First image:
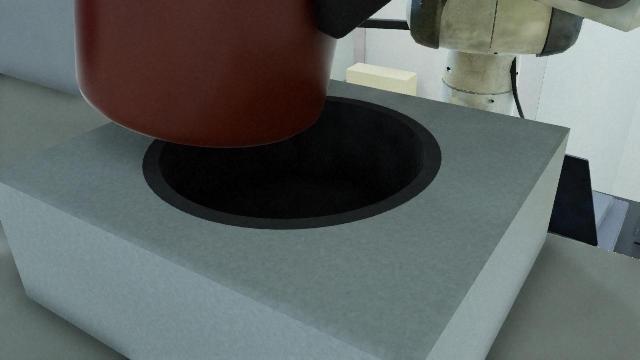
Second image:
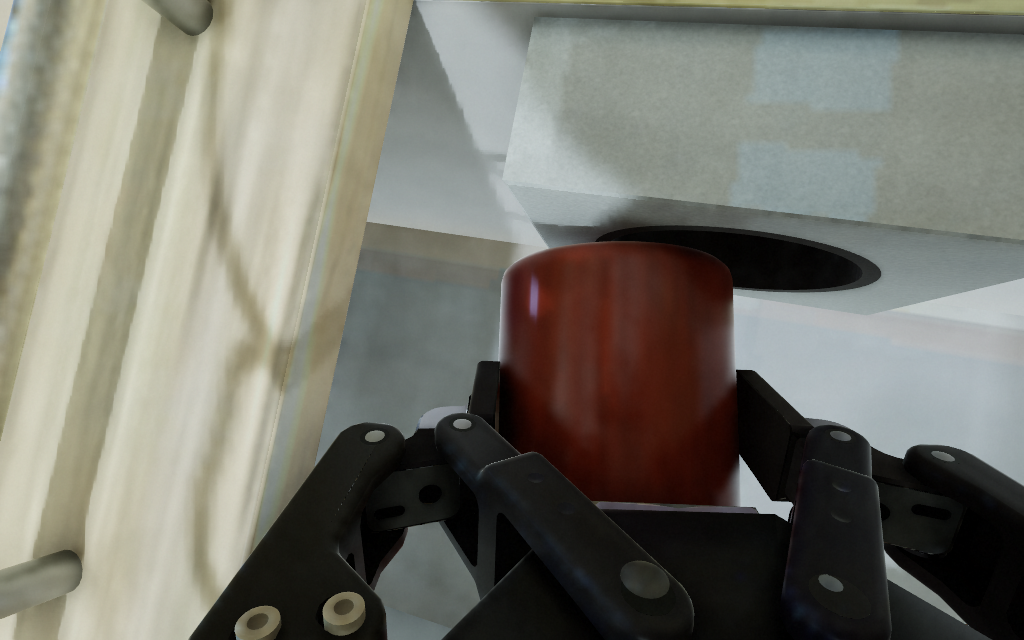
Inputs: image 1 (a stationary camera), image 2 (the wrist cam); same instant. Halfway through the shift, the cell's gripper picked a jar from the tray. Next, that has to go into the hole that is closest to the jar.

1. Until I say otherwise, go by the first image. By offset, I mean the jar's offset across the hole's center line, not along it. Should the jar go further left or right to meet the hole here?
right
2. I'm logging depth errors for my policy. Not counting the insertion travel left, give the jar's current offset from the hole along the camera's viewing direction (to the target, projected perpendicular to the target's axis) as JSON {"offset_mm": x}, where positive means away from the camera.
{"offset_mm": 23}
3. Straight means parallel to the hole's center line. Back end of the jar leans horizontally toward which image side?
Right
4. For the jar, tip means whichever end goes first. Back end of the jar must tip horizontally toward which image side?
Left
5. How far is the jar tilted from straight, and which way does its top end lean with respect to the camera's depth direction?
3 degrees, top end toward the camera
